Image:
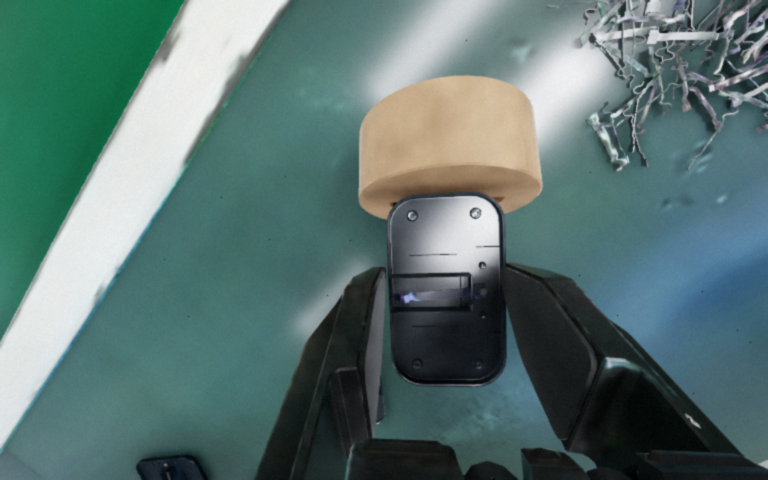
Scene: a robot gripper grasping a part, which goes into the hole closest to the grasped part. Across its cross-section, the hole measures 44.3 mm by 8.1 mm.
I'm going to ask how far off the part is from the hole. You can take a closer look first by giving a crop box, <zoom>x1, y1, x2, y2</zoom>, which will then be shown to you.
<zoom>280, 30, 720, 470</zoom>
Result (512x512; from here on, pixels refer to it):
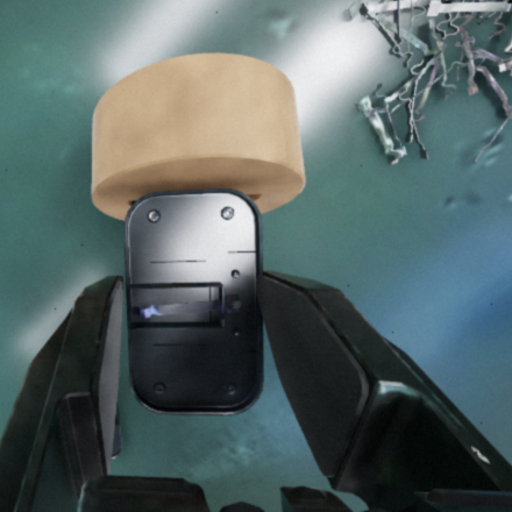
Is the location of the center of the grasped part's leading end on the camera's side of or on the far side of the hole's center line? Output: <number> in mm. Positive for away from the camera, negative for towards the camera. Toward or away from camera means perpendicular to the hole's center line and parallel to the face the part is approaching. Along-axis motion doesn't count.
-16.2
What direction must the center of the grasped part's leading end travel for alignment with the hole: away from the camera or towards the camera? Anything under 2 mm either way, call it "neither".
Away
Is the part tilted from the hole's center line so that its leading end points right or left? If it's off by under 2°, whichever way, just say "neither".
neither
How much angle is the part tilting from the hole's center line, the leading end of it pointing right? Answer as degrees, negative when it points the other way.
1
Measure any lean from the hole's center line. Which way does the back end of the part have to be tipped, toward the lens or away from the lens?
Toward the lens
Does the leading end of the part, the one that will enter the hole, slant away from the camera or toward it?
toward
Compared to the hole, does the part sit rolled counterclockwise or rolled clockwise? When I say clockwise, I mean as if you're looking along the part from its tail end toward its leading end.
Clockwise
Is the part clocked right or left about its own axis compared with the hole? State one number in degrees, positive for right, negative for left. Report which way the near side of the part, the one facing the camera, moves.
3
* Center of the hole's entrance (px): (192, 201)
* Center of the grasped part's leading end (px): (190, 190)
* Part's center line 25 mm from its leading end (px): (192, 272)
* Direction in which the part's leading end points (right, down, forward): [-0.04, -1.00, -0.08]
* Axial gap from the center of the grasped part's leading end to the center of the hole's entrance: 1.8 mm
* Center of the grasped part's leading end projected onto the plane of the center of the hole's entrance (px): (189, 184)
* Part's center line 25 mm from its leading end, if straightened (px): (193, 273)
